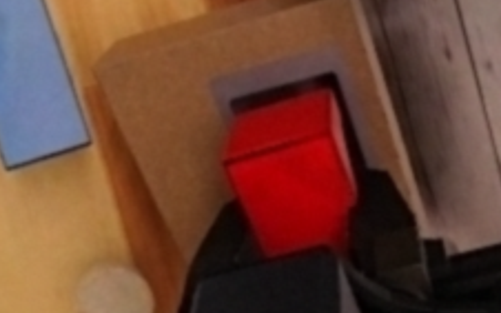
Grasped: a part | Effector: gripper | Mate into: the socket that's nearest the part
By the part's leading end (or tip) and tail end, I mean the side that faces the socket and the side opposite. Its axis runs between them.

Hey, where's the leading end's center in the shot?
[315, 190]

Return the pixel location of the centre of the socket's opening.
[314, 176]

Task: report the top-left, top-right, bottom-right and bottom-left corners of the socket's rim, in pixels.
[227, 100], [334, 70], [394, 247], [297, 269]

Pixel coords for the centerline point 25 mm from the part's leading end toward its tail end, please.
[313, 235]

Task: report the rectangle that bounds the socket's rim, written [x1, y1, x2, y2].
[227, 70, 394, 269]

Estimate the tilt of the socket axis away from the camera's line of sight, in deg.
30°

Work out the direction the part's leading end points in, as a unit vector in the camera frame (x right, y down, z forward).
[0.00, -0.40, 0.92]

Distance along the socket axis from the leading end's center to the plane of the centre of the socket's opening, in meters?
0.0133 m

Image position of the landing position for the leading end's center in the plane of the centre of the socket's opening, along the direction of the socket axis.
[319, 168]

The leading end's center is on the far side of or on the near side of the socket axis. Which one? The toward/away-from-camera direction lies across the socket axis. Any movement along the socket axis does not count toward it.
Near side

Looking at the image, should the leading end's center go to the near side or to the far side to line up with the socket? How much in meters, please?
Far side, 0.0032 m

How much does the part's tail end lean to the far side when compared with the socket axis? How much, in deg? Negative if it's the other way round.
-3

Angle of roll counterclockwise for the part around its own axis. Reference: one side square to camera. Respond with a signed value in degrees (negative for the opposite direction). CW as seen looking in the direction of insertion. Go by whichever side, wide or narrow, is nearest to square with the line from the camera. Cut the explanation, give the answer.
21
